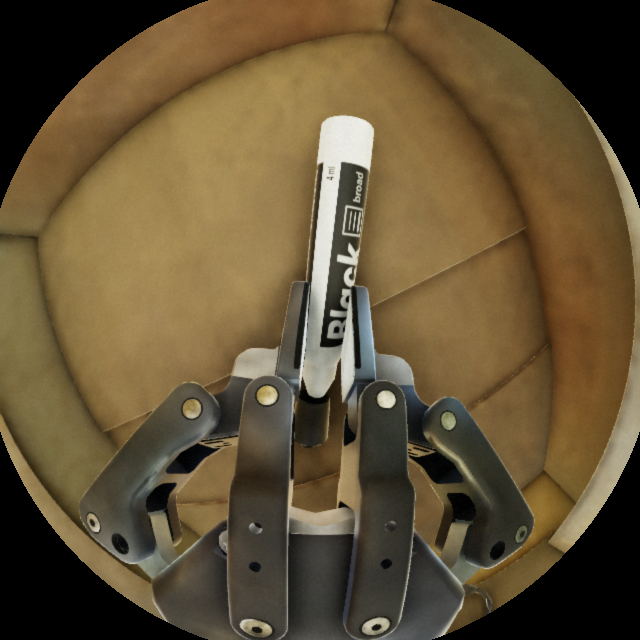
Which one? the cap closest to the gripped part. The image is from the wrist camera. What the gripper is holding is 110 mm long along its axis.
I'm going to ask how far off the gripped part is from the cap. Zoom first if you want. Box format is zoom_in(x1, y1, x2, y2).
zoom_in(230, 290, 370, 430)
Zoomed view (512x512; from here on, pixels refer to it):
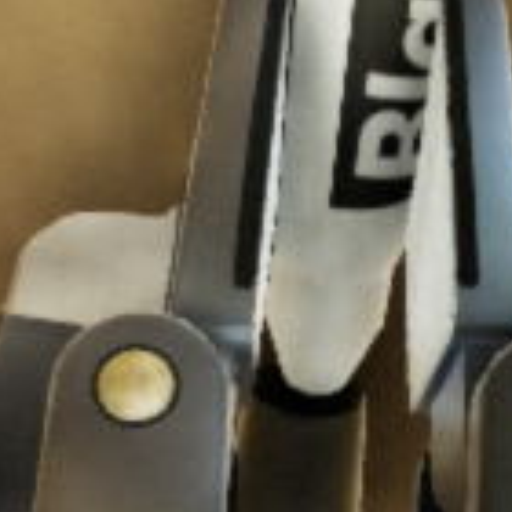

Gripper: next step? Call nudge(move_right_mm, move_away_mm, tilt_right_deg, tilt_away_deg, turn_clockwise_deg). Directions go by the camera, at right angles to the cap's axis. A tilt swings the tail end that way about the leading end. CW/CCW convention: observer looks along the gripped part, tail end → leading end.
nudge(-0.9, 0.3, 0, 14, 0)

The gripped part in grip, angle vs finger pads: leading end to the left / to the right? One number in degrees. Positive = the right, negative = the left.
0

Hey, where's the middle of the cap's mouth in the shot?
[306, 390]

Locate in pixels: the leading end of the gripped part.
[315, 373]

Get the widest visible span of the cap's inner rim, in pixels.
116 px

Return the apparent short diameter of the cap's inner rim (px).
53 px

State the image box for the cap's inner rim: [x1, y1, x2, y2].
[248, 364, 363, 419]

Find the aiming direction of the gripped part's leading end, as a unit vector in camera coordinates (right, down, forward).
[-0.10, 0.92, 0.38]

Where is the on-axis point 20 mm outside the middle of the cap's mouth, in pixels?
[325, 242]

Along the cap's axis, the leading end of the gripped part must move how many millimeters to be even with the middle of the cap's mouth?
2.7 mm

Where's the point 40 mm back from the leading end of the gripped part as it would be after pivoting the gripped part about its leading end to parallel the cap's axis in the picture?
[358, 54]

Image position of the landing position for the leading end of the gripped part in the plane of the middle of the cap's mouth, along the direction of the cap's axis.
[313, 392]

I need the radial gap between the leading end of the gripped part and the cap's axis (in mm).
0.9 mm
